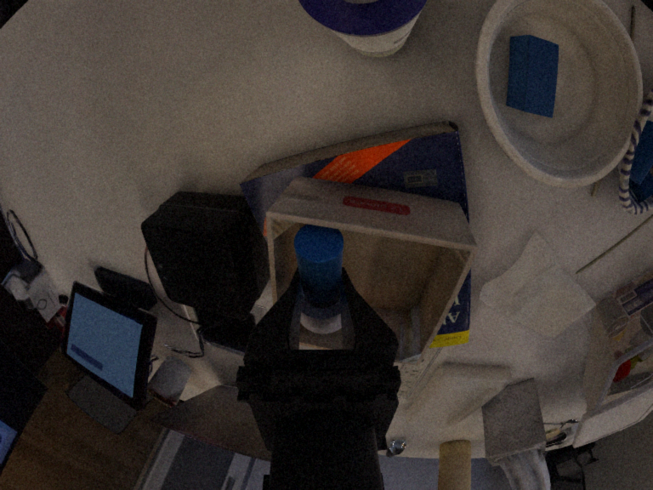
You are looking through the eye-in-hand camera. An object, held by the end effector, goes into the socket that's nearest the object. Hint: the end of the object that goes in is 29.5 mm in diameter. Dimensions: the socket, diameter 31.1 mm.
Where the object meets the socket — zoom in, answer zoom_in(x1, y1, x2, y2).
zoom_in(280, 230, 390, 340)
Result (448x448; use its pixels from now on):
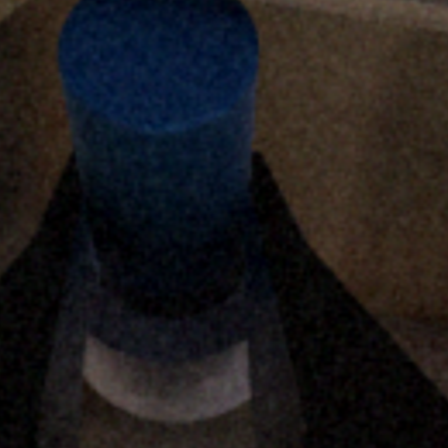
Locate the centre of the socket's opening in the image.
(171, 244)
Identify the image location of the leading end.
(168, 226)
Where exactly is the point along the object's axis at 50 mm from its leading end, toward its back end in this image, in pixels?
(159, 81)
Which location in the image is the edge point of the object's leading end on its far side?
(163, 158)
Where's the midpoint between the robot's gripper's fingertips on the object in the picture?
(171, 178)
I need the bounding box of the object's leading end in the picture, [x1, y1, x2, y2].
[90, 158, 246, 298]
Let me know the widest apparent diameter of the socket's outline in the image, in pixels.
162 px
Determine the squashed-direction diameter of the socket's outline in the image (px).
144 px
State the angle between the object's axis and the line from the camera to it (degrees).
26 deg
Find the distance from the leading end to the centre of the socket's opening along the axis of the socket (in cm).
0.43 cm
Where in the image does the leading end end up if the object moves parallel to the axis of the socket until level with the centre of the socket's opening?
(169, 236)
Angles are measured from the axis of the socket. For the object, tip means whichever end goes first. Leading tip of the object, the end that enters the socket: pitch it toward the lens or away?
Toward the lens
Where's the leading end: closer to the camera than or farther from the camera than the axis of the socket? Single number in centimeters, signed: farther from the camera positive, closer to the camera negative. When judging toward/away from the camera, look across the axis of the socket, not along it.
0.16
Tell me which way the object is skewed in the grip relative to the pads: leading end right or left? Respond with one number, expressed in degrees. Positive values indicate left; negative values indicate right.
-2
